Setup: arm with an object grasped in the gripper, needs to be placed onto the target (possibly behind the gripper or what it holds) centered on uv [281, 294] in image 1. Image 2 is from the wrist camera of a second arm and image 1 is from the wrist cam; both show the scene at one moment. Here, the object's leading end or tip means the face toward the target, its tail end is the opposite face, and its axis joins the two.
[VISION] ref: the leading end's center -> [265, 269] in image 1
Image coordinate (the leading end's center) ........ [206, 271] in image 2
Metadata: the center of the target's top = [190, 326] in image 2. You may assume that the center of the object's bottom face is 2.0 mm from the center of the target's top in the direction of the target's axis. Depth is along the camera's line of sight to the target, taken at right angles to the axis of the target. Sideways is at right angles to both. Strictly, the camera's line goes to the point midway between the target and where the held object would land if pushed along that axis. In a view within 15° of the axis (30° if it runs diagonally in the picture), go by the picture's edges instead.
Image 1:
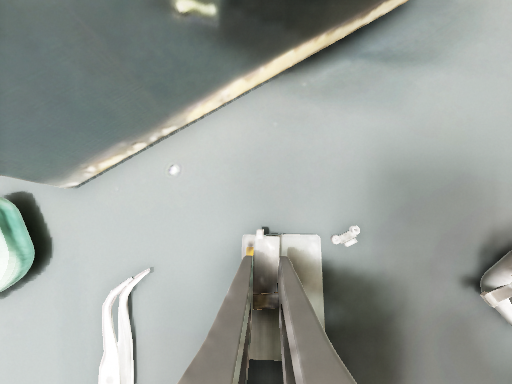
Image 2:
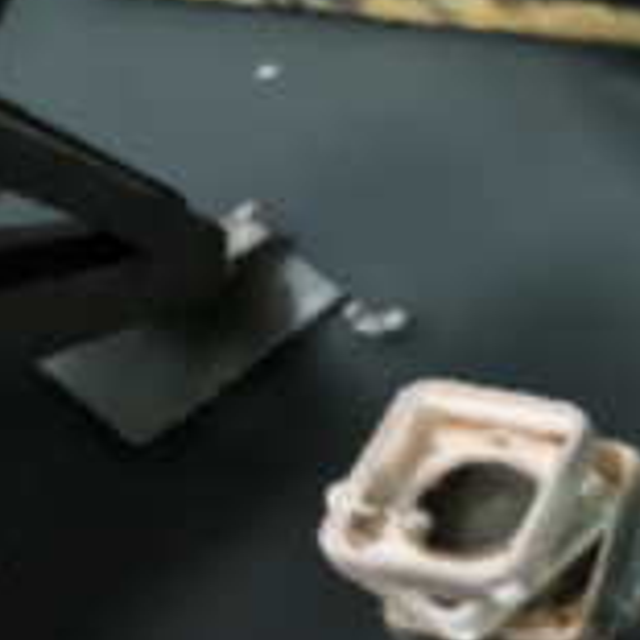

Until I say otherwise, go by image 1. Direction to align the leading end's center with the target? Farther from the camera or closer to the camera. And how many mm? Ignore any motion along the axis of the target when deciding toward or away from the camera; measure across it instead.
Farther, 11.0 mm

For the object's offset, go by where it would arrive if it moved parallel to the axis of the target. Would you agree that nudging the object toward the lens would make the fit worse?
Yes

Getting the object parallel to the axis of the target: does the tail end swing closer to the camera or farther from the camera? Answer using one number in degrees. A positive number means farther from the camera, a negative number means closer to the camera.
0

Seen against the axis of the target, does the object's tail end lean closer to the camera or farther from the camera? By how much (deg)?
0°
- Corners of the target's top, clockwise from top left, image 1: [241, 233], [320, 234], [327, 364], [239, 359]
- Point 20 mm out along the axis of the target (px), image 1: [286, 319]
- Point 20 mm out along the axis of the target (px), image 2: [109, 245]
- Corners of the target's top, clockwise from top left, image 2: [33, 361], [240, 214], [344, 292], [136, 448]
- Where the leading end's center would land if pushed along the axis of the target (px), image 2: [213, 279]
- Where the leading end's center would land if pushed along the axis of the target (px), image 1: [265, 268]

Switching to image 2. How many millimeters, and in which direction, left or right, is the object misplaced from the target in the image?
9.8 mm, right

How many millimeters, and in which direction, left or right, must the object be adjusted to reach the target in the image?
9.8 mm, left
